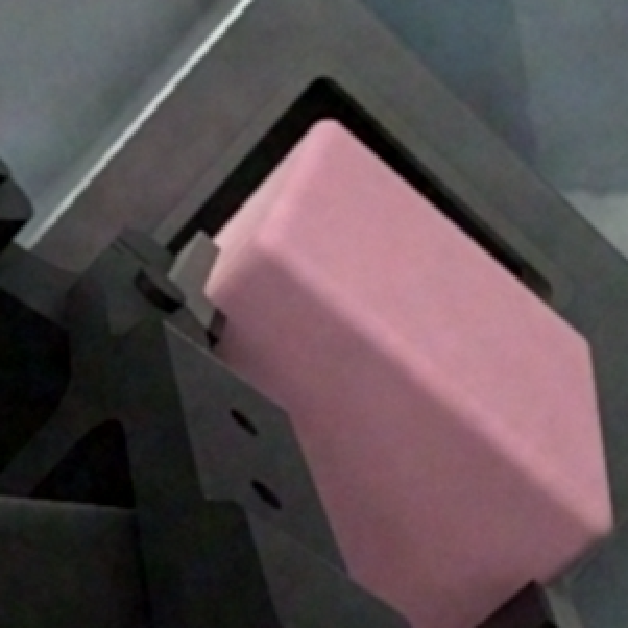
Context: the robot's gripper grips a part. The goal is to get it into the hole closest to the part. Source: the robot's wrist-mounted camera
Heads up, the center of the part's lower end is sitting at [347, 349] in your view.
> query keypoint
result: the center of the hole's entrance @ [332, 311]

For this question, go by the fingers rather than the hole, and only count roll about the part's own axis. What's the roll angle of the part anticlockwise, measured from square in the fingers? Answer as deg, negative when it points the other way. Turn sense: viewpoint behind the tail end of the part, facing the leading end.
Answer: 1.1
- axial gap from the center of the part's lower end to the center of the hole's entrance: 11 mm
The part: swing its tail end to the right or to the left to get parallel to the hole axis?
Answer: right
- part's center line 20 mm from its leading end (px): [329, 412]
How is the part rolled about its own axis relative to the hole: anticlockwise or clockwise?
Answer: anticlockwise
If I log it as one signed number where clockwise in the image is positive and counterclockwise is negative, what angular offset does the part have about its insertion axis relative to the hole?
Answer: -2.6°
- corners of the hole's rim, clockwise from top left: [322, 68], [559, 290], [341, 535], [86, 333]
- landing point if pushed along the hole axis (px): [331, 329]
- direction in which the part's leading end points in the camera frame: [0.10, -0.35, 0.93]
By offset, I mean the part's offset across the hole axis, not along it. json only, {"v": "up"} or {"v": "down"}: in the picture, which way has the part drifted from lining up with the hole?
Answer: {"v": "down"}
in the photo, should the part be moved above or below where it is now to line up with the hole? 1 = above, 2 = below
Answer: 1
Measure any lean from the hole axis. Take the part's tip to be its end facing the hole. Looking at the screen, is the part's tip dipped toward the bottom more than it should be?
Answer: No
